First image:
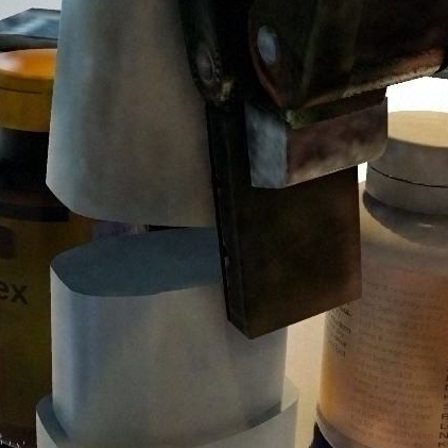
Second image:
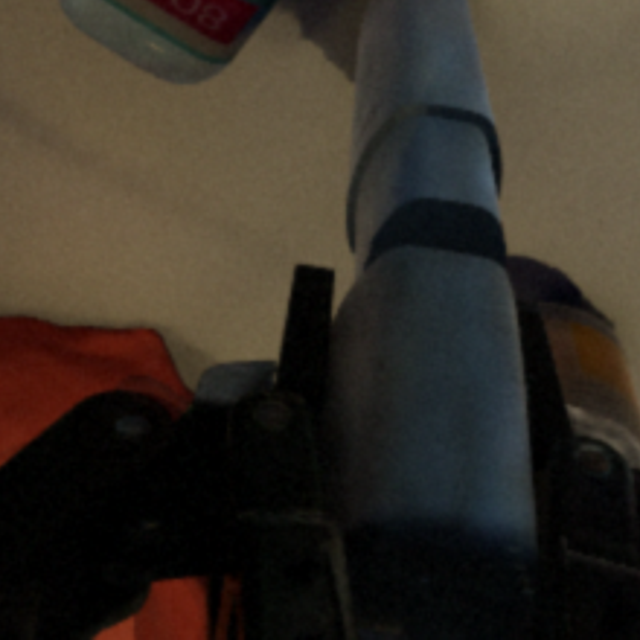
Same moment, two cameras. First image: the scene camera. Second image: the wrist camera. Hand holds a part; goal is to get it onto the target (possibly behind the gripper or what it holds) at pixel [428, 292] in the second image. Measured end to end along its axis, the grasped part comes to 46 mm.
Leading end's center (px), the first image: (192, 193)
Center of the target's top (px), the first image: (175, 256)
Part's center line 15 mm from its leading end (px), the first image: (203, 104)
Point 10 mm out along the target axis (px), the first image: (176, 200)
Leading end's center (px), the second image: (418, 347)
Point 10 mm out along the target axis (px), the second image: (430, 333)
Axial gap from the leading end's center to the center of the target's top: 11.5 mm
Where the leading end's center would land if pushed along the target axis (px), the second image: (416, 299)
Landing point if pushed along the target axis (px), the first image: (190, 258)

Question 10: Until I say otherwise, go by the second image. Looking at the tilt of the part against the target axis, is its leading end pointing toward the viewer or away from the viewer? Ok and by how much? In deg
Toward, 5°

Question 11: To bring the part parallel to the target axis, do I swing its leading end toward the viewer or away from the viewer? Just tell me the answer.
Away

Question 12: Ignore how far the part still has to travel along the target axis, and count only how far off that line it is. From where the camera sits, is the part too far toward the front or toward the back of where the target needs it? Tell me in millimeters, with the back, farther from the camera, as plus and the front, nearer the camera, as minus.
+1.5 mm

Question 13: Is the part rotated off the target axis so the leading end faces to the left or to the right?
Right

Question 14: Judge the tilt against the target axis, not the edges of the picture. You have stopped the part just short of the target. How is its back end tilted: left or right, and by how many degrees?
Left, 3°
